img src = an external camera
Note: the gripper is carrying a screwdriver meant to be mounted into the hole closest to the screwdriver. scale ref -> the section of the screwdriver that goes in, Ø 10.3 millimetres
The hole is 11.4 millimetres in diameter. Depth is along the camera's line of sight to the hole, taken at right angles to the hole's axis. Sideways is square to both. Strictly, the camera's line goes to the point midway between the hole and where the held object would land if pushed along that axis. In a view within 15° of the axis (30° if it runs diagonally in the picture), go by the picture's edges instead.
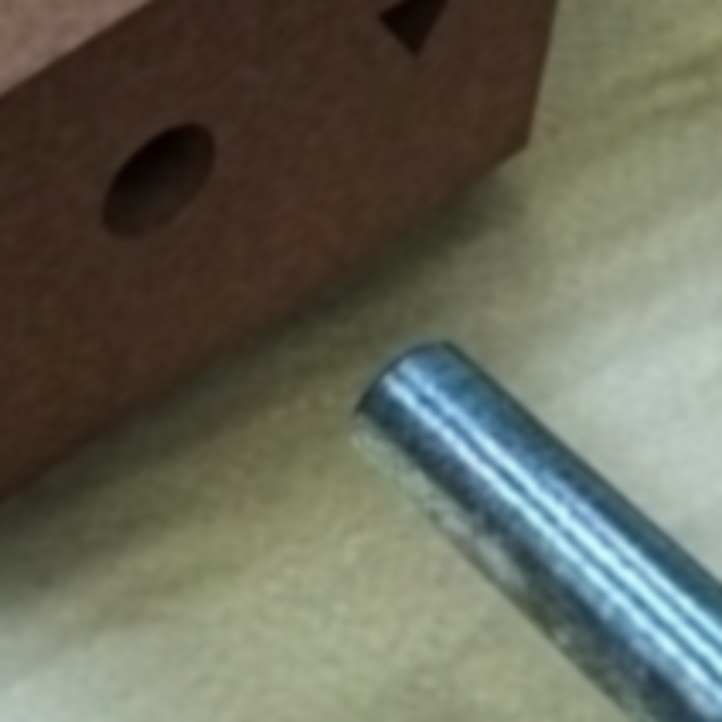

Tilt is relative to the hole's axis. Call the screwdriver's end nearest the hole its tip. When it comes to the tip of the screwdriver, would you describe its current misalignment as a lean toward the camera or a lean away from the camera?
Away
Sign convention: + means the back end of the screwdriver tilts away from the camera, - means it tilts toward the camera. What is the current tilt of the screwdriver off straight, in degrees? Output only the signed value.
-4.2
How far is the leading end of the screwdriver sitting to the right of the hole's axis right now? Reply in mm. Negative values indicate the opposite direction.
+2
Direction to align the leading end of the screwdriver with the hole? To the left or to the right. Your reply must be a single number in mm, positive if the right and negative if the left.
-2
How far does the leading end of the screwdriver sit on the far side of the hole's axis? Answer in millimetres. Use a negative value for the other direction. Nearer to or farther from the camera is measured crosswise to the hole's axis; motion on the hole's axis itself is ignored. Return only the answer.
-2
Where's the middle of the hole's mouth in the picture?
[159, 183]
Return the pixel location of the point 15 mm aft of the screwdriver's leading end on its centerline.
[546, 531]
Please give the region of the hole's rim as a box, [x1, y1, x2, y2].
[101, 123, 216, 239]
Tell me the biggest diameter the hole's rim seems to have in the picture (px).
145 px
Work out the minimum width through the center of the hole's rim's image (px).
74 px
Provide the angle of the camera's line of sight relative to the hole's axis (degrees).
58.7°
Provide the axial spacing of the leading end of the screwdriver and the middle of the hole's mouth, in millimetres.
28 mm
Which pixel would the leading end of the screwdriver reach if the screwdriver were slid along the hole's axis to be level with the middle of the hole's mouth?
[168, 152]
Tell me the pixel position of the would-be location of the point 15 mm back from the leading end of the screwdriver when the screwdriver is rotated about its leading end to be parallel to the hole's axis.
[541, 541]
